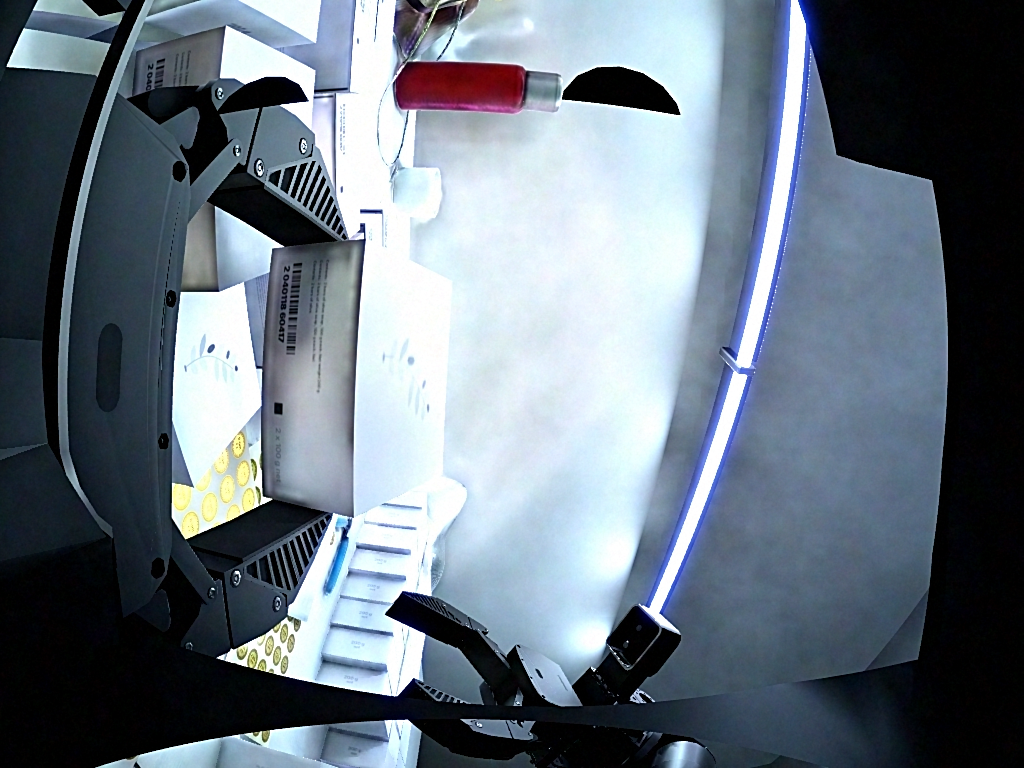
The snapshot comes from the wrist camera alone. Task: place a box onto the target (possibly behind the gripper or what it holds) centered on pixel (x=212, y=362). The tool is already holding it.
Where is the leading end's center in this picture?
[323, 373]

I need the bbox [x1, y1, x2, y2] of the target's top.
[143, 249, 262, 489]

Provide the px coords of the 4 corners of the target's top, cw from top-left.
[143, 299], [241, 249], [262, 404], [194, 489]

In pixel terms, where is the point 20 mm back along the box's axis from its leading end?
[358, 375]

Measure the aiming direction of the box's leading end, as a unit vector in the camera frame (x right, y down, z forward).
[-0.97, -0.06, 0.24]

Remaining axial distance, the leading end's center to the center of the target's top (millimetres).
70 mm

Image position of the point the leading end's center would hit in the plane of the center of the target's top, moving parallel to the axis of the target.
[205, 363]

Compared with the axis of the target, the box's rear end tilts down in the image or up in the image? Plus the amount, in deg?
Up, 1°

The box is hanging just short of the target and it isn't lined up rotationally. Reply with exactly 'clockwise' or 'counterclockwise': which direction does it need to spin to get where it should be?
counterclockwise

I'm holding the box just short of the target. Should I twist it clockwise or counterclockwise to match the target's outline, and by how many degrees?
Counterclockwise, 26 degrees.

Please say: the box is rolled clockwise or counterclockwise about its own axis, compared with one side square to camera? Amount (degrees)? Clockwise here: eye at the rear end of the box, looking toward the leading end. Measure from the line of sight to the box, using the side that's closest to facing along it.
Counterclockwise, 2°

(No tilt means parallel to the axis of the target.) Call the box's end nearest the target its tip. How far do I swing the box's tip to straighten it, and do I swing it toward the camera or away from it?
15°, toward the camera

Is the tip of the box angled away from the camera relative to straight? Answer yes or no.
yes

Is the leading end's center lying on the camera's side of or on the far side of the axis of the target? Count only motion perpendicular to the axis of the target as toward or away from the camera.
Camera's side

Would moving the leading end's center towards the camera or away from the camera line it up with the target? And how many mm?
Away, 7 mm
